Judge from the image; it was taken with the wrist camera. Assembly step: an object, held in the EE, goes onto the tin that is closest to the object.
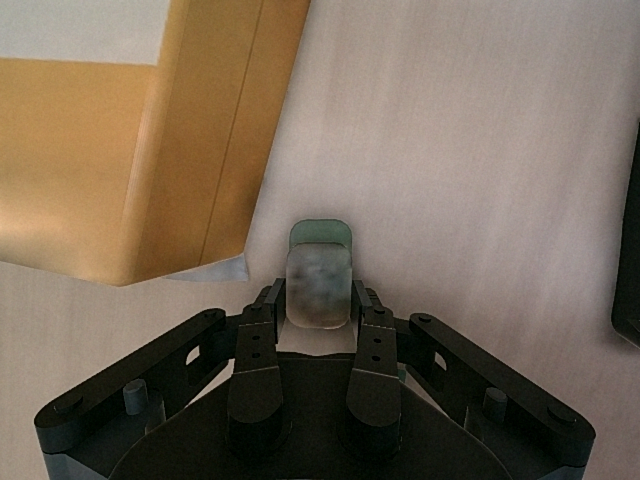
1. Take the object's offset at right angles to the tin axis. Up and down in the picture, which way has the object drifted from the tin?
Down

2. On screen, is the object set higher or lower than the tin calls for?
lower

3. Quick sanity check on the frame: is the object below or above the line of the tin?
Below
